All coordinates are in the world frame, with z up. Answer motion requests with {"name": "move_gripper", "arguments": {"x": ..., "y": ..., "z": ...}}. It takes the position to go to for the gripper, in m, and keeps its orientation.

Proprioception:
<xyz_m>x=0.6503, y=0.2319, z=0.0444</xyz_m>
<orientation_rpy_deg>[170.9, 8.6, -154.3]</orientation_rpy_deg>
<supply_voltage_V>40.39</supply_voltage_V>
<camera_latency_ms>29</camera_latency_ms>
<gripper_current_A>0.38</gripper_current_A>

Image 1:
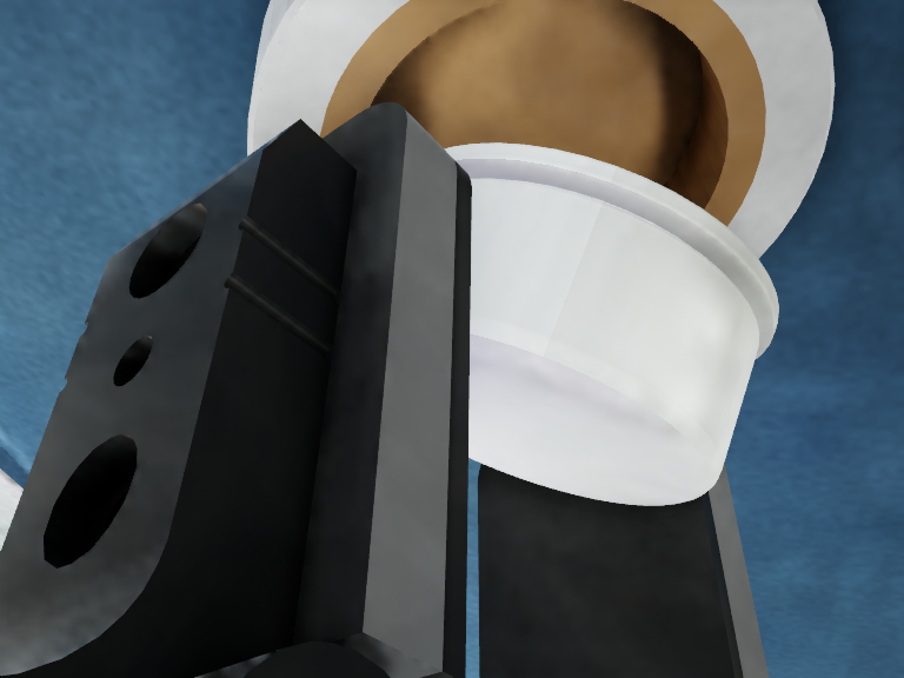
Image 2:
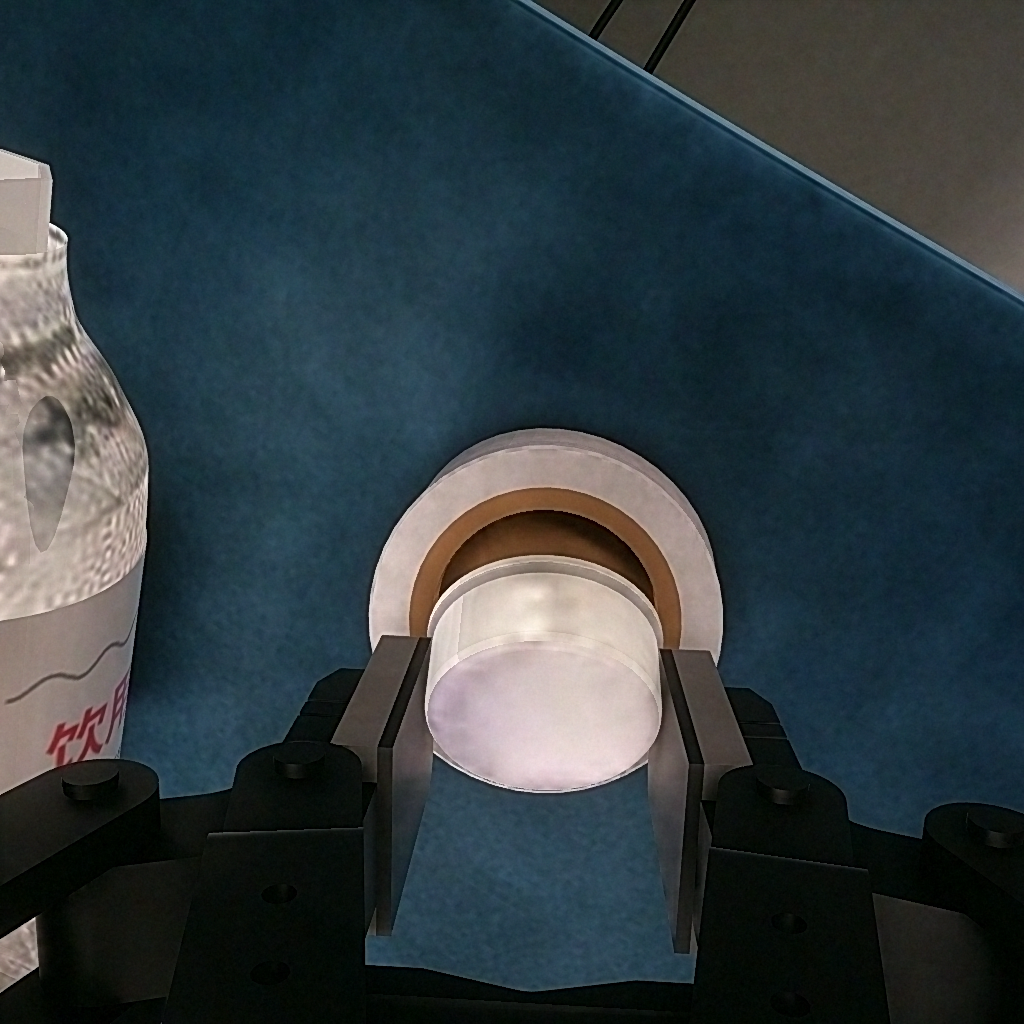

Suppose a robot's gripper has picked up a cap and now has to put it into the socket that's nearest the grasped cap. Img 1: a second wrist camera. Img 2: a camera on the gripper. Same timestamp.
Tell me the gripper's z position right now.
0.0444
